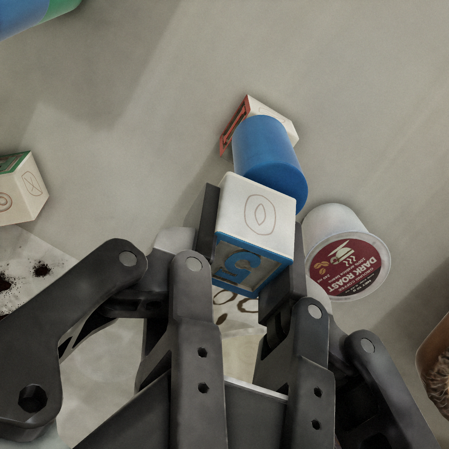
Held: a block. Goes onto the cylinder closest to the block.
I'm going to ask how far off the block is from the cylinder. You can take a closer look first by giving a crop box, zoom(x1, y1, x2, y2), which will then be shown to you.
zoom(130, 120, 360, 350)
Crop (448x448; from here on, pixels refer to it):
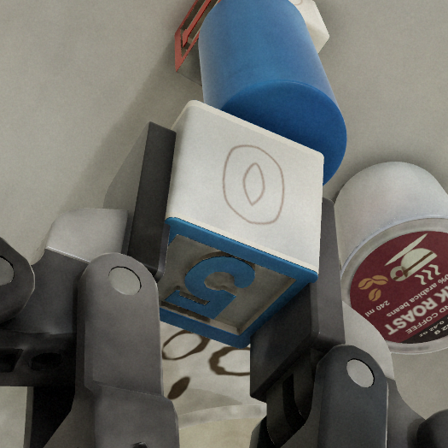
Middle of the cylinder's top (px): [278, 144]
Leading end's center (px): [225, 171]
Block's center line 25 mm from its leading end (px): [211, 271]
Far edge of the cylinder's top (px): [288, 203]
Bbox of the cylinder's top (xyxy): [209, 80, 347, 204]
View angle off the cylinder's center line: 28°
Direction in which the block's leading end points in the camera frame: [0.13, -0.75, 0.64]
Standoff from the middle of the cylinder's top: 9 mm
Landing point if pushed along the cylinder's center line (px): [223, 151]
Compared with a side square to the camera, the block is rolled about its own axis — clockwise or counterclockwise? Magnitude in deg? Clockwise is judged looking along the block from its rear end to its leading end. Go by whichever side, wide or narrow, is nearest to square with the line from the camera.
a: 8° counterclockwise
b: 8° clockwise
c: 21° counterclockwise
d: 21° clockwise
d
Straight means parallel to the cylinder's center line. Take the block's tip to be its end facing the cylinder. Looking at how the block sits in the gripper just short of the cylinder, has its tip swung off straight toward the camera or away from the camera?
Its tip has swung 17° toward the camera.
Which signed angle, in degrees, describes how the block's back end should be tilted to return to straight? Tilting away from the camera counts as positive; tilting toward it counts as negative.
-17°
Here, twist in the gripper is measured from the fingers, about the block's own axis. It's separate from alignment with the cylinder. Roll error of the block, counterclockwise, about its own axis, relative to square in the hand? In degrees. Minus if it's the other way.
1
